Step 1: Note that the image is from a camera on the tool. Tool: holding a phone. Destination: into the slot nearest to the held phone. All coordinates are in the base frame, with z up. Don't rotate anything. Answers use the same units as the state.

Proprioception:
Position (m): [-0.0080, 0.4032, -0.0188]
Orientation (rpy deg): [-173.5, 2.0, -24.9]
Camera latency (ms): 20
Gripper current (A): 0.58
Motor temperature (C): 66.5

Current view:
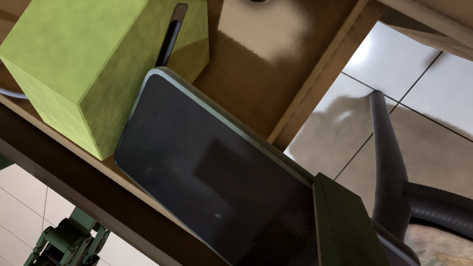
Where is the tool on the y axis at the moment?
0.4032 m
